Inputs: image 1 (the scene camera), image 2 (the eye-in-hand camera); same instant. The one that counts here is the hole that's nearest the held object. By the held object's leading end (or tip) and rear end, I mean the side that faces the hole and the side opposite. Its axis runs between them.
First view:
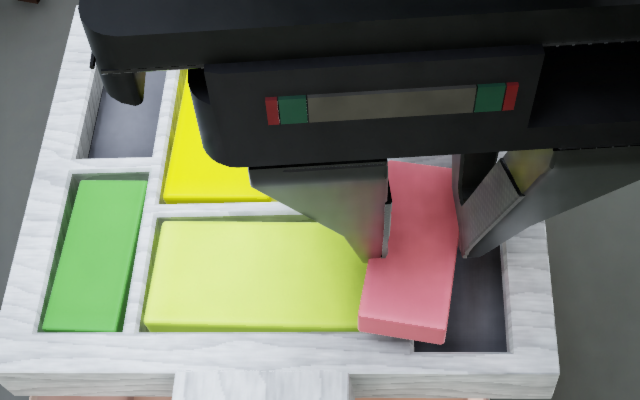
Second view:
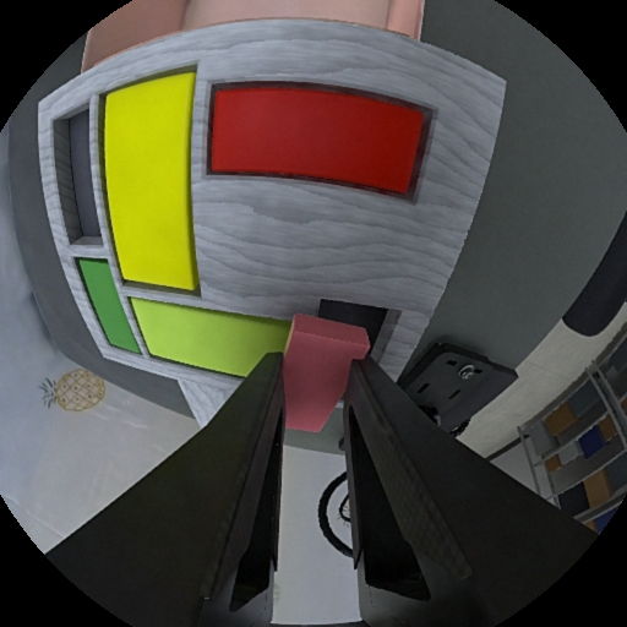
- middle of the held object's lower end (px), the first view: (413, 256)
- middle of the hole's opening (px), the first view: (457, 260)
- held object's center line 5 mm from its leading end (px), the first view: (414, 244)
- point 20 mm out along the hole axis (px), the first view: (459, 217)
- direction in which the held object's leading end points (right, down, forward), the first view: [0.04, 0.58, 0.82]
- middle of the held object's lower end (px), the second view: (309, 375)
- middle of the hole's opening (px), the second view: (343, 363)
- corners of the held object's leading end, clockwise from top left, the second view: (295, 311), (366, 327), (319, 415), (268, 407)
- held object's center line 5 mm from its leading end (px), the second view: (309, 387)
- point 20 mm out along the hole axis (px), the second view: (344, 418)
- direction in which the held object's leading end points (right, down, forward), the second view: [-0.02, -0.56, 0.83]
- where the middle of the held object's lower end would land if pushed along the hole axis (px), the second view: (310, 362)
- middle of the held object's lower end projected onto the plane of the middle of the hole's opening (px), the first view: (414, 266)
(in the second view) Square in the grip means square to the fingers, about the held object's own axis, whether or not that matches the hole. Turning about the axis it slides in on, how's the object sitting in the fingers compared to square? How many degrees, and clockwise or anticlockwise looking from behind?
14 degrees clockwise
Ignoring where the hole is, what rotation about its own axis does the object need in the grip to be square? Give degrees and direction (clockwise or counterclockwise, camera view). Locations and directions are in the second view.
14° counterclockwise
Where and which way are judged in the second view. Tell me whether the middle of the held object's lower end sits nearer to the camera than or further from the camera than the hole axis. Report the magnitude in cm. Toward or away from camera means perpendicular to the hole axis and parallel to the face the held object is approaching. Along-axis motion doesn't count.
further, 0.01 cm
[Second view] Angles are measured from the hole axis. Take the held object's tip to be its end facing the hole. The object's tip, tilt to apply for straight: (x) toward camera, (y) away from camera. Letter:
x
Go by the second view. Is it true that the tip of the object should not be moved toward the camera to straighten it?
No
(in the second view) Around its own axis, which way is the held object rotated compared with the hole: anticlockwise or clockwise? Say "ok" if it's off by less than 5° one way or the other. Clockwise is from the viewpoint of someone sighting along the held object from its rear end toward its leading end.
clockwise
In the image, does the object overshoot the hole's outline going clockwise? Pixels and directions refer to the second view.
Yes.
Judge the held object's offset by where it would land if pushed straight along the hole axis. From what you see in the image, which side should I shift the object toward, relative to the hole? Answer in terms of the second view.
The right
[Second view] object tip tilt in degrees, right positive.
-5
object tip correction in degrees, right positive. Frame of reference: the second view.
5
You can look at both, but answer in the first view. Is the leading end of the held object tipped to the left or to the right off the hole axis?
left
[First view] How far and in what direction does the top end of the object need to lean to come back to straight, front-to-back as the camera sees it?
4° toward the camera
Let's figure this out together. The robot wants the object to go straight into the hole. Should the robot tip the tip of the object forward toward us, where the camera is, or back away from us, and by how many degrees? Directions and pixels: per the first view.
Back away from us, 4 degrees.
